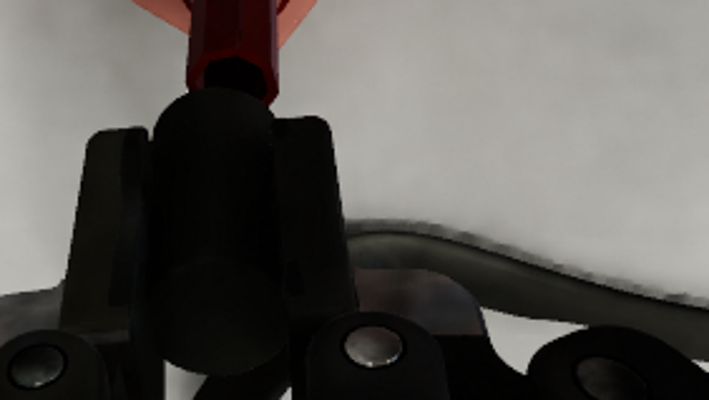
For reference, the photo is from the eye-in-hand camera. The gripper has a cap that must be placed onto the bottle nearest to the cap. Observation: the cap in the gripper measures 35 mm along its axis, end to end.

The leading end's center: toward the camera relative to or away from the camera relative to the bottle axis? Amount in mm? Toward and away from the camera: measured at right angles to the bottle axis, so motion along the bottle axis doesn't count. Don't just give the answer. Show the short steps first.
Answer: Leading end at (217, 141), bottle at (232, 86)
Gap along the axis ≈ 10.2 mm
Pushed straight on, it lands at (219, 100)
Its miss has a component of 14.2 px away from the camera
Scale that way ≈ 6.33 px/mm
Offset = 14.2 / 6.33 = 2.2 mm
=> Away, 2.2 mm
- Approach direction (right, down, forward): [0.02, -0.52, 0.85]
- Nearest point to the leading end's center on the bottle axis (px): (230, 127)
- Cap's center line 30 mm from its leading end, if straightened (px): (209, 291)
